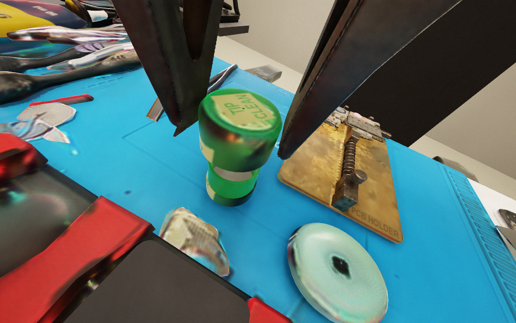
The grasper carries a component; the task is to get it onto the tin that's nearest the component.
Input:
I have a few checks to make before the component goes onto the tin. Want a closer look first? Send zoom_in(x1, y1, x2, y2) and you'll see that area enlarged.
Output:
zoom_in(160, 90, 300, 230)
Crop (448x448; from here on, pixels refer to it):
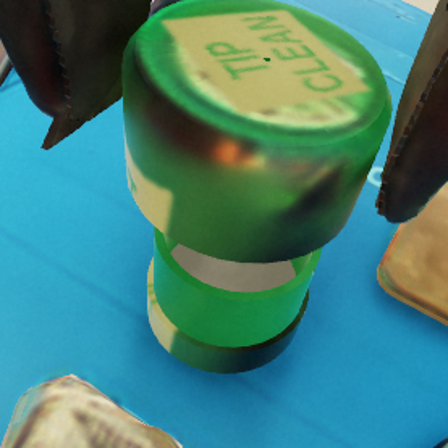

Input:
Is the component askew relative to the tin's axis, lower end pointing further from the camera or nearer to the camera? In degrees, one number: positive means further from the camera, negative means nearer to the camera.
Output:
1

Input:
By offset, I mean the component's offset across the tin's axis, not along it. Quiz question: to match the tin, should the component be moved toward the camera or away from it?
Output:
Away from it

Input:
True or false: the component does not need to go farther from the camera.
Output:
False

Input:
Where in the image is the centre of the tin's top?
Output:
[241, 229]

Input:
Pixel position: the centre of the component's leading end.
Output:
[246, 171]

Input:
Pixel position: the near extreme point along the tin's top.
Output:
[227, 299]

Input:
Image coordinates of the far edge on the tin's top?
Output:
[252, 173]

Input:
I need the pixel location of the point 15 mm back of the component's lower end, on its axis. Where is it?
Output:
[264, 75]

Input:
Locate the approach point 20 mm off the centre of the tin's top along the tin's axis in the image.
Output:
[261, 130]

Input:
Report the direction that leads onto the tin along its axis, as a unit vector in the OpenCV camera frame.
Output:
[-0.23, 0.64, 0.73]

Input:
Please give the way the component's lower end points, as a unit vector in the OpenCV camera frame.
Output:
[-0.23, 0.63, 0.75]

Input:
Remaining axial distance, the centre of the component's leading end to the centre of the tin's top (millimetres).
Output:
15 mm

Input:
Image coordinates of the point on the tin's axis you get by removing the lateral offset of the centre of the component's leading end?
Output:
[255, 157]

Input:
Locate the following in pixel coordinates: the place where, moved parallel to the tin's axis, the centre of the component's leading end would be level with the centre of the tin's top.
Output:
[232, 243]
